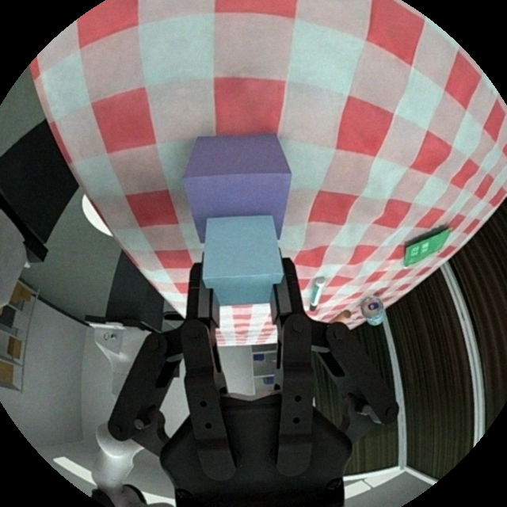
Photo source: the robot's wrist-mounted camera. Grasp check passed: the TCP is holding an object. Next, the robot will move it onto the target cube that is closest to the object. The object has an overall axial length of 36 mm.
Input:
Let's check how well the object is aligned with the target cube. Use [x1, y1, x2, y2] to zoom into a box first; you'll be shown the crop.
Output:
[120, 100, 320, 300]
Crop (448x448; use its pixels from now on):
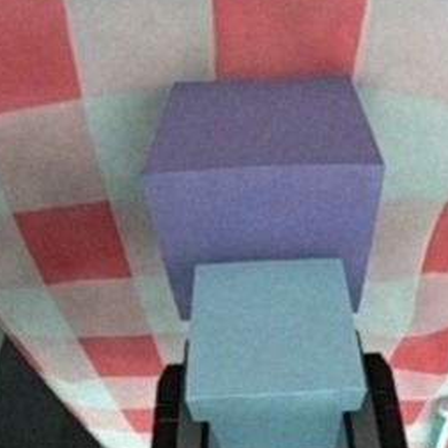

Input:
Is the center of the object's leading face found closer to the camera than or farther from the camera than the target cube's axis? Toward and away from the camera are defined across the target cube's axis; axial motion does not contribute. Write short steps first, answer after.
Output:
Leading end at [270, 306], target cube at [266, 255]
Gap along the axis ≈ 1.8 mm
Pushed straight on, it lands at [270, 301]
Its miss has a component of 46.5 px farther from the camera
Scale that way ≈ 2.64 px/mm
Offset = 46.5 / 2.64 = 17.6 mm
So: farther

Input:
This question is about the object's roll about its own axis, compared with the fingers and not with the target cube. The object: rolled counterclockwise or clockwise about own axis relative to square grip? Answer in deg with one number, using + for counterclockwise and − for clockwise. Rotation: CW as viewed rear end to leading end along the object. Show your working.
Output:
Across its leading end, its midline runs from [205, 310] to [335, 303]
Square in the fingers, that would run from [205, 311] to [335, 302]
So it's rolled about 1° clockwise
So: -1

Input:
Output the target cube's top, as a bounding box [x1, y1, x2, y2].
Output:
[137, 165, 388, 323]

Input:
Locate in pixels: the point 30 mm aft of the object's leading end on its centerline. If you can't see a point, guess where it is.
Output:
[276, 408]

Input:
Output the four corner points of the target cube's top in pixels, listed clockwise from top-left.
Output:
[137, 176], [388, 165], [359, 315], [179, 323]

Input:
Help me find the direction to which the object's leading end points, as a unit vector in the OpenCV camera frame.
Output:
[-0.08, -0.82, 0.56]
